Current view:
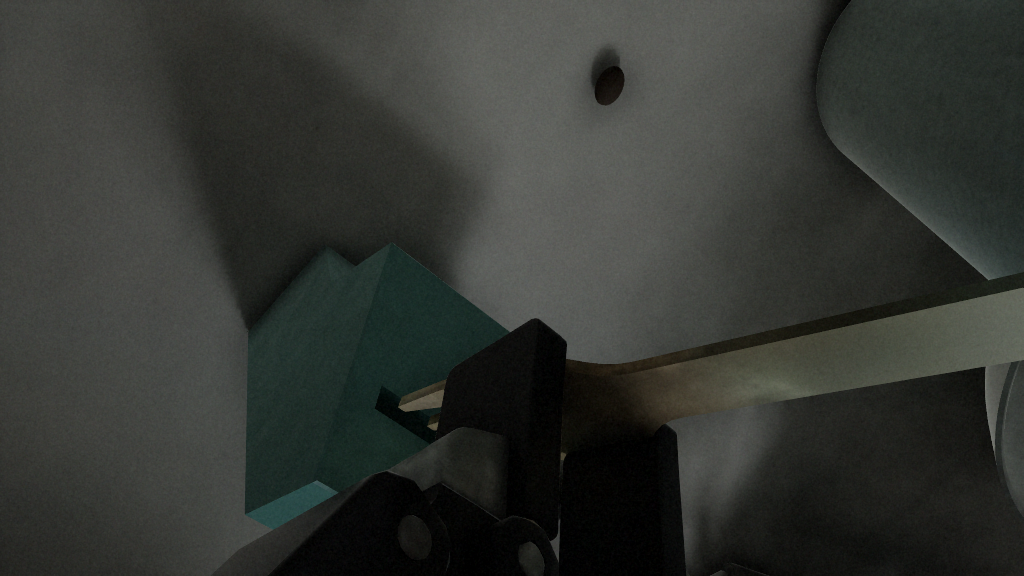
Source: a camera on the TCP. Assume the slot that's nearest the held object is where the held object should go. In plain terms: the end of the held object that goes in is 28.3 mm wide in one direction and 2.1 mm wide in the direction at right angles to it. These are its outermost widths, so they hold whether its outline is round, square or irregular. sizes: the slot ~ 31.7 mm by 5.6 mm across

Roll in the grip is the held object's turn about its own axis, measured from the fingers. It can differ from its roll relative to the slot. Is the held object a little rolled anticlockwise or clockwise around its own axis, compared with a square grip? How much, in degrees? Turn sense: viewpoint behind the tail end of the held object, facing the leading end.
Anticlockwise, 1.3°
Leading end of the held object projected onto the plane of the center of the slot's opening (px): (429, 440)
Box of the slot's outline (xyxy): [374, 385, 496, 483]
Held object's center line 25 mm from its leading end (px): (535, 414)

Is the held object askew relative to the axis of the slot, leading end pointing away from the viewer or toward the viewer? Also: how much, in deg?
Away, 6.5°
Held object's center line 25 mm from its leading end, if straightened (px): (537, 390)
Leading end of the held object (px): (445, 432)
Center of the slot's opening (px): (438, 436)

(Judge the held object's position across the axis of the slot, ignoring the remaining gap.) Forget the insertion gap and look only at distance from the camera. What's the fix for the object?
Move it away from the camera.

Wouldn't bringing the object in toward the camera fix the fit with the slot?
No
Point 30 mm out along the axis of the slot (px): (546, 386)
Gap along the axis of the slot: 5.0 mm
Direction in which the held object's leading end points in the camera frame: [-0.69, 0.23, 0.69]
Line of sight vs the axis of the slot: 45.6°
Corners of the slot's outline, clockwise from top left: (381, 385), (496, 461), (491, 483), (374, 408)
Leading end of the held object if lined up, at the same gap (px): (454, 428)

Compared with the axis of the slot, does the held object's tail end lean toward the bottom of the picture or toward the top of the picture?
Down

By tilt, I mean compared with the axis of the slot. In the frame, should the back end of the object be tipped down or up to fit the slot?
up
